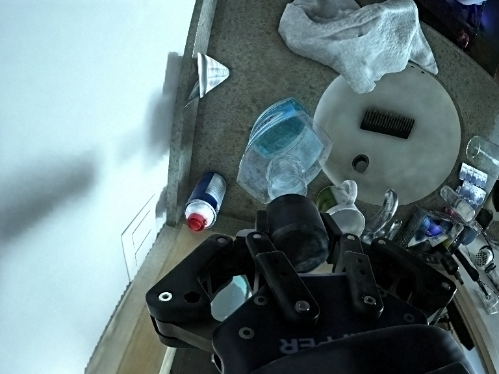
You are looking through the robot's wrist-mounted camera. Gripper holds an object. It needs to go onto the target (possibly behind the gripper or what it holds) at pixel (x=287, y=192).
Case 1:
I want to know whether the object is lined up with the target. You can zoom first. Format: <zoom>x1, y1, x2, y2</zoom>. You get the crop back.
<zoom>240, 170, 360, 290</zoom>
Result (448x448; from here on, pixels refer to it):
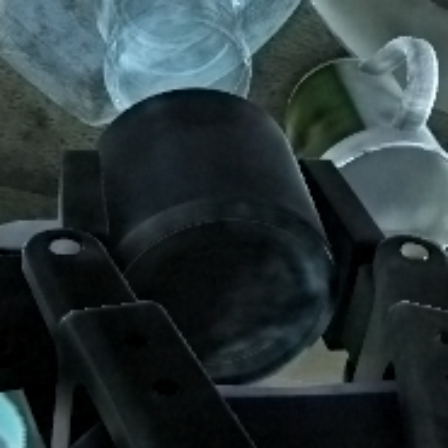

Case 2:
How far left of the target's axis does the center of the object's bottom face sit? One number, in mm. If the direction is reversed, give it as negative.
0

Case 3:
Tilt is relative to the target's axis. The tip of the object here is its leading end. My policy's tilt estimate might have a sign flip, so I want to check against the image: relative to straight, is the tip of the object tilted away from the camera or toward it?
The tip is tilted away from the camera.

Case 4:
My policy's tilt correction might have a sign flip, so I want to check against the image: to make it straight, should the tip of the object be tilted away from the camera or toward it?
The tip should be tilted toward the camera.

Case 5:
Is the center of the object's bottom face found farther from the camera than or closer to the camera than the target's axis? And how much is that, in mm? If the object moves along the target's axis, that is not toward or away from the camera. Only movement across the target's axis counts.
0 mm

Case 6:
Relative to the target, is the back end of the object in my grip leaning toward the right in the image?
Yes

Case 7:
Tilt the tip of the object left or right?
Right
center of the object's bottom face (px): (190, 179)
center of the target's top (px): (179, 83)
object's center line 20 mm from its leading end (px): (204, 233)
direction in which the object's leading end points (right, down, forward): [0.03, -0.38, 0.92]
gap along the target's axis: 39 mm
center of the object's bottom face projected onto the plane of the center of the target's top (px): (179, 84)
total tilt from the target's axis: 7 deg
